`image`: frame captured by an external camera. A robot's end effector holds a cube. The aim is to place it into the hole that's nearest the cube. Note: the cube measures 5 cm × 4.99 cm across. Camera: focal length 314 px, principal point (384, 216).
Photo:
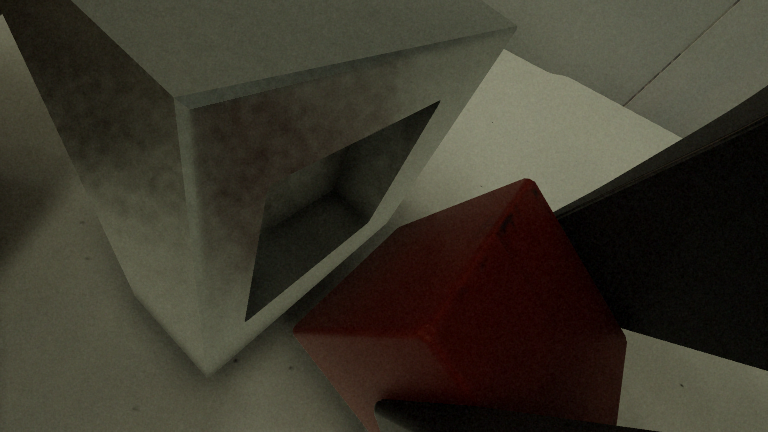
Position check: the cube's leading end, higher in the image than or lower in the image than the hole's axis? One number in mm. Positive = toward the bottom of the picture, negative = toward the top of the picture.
-2.7

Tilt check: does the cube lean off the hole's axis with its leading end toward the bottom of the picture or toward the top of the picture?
Up

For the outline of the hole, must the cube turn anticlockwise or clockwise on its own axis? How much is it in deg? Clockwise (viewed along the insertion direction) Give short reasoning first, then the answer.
Across its leading end, its midline runs from (334, 331) to (451, 205)
Matched to the hole, that would run from (338, 331) to (447, 207)
So it's rolled about 4° anticlockwise
Answer: 4° clockwise

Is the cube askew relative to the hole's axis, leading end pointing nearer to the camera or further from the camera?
Nearer

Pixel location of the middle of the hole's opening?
(342, 212)

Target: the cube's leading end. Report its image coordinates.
(405, 255)

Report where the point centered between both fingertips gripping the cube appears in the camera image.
(436, 329)

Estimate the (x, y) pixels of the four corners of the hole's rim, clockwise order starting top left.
(268, 185), (442, 99), (368, 222), (244, 323)

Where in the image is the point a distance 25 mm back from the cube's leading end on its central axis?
(459, 334)

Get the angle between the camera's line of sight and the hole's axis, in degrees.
75

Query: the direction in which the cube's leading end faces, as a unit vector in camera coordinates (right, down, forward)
[-0.56, -0.82, -0.14]

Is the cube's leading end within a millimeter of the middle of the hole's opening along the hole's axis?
No

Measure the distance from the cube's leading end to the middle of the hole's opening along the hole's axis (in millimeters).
18.0

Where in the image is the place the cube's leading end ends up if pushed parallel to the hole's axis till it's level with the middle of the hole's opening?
(351, 206)
